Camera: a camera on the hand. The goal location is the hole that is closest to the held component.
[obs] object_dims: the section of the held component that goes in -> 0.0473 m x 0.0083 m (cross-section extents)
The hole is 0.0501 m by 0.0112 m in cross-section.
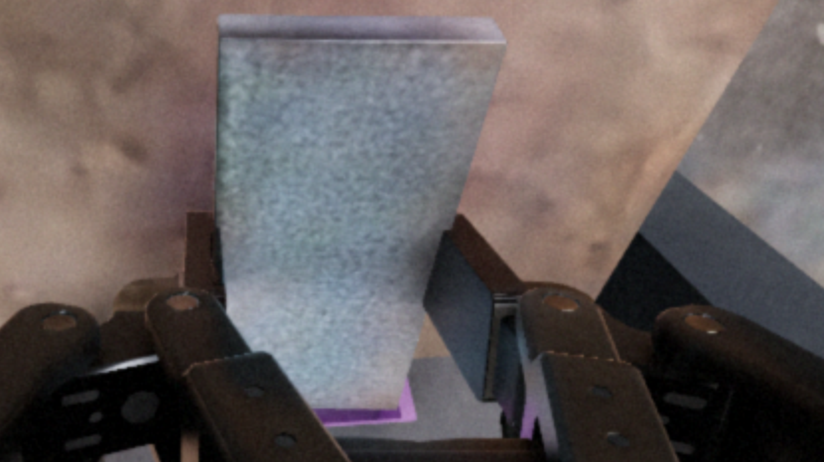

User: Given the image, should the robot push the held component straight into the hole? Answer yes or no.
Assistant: No. Tilt the held component's tail end 12 degrees toward the viewer, pivoting on its leading end. Roll it 2 degrees anticlockwise, as seen from its tail end. Then slide it straight in.
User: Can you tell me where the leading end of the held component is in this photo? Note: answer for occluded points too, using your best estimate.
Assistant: (301, 395)
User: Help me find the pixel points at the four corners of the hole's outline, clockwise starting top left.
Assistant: (203, 389), (392, 376), (402, 418), (206, 431)
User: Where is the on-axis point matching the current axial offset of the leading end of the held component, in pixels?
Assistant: (302, 395)
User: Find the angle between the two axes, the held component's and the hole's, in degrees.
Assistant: 12
